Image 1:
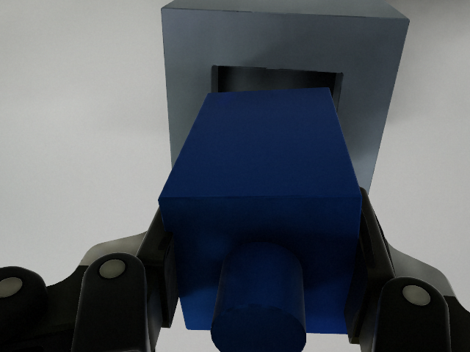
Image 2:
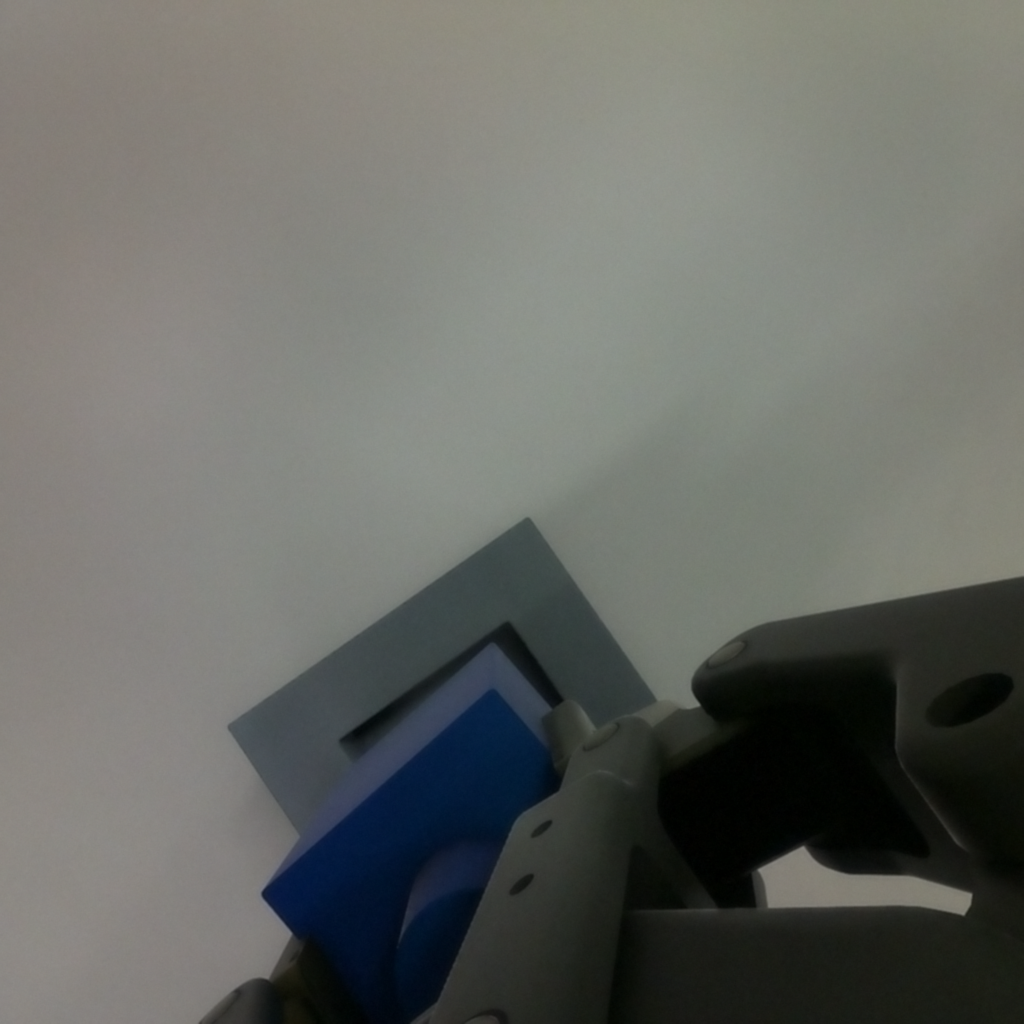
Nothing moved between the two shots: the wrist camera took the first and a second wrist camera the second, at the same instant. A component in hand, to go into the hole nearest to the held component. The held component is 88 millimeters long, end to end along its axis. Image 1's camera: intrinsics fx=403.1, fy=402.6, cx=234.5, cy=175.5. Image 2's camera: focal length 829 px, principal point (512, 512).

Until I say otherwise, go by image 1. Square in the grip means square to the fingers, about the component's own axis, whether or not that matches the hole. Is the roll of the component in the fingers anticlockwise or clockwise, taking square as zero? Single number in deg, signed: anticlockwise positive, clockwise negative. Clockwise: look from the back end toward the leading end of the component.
6
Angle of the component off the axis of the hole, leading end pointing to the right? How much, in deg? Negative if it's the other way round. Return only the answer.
-1
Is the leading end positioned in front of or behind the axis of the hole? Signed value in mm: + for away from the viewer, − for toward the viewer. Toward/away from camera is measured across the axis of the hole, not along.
0.1
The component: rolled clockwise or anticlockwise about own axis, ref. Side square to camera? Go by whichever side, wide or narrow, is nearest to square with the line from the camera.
Anticlockwise
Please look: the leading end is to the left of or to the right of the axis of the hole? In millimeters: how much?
Left, 0.3 mm
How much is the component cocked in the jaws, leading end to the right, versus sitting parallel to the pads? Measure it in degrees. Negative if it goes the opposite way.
0
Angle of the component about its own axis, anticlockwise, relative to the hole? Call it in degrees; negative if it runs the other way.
6
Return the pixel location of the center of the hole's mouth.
(271, 129)
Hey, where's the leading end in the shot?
(269, 144)
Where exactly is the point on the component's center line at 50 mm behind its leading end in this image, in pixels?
(264, 222)
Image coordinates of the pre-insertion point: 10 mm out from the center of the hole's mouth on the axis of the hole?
(270, 139)
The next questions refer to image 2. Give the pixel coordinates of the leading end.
(483, 779)
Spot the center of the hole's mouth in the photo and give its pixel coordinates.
(482, 766)
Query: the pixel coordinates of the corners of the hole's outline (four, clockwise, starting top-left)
(336, 740), (508, 619), (628, 791), (456, 917)
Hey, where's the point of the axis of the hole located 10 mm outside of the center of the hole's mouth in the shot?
(482, 775)
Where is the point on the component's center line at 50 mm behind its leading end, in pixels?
(480, 858)
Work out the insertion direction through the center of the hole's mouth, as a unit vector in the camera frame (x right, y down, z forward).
[-0.03, 0.07, 1.00]
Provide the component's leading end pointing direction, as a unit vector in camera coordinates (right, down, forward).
[-0.02, 0.06, 1.00]
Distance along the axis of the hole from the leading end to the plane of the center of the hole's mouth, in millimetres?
14.4 mm
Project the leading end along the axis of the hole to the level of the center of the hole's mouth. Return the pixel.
(483, 765)
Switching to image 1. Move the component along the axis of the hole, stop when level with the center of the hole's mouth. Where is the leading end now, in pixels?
(270, 129)
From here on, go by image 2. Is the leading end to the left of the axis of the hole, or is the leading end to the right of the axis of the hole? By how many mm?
Right, 0.2 mm
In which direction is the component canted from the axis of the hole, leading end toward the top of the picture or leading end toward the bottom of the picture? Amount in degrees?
Up, 1°
